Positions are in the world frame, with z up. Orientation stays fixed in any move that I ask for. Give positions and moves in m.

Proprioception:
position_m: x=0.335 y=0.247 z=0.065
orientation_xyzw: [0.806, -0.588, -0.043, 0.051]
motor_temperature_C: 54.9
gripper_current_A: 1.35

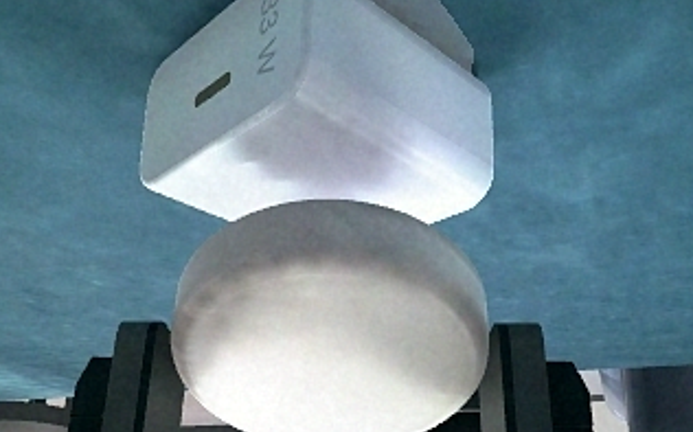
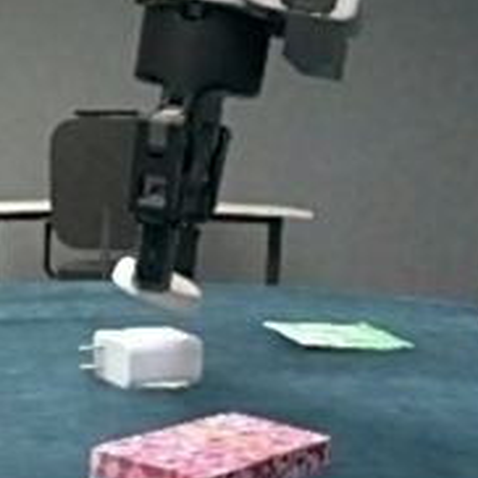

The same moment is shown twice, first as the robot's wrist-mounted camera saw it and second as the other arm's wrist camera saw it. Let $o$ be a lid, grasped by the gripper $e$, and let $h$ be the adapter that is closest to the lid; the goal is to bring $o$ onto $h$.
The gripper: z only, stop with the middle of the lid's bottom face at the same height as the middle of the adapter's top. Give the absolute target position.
x=0.335 y=0.247 z=0.039
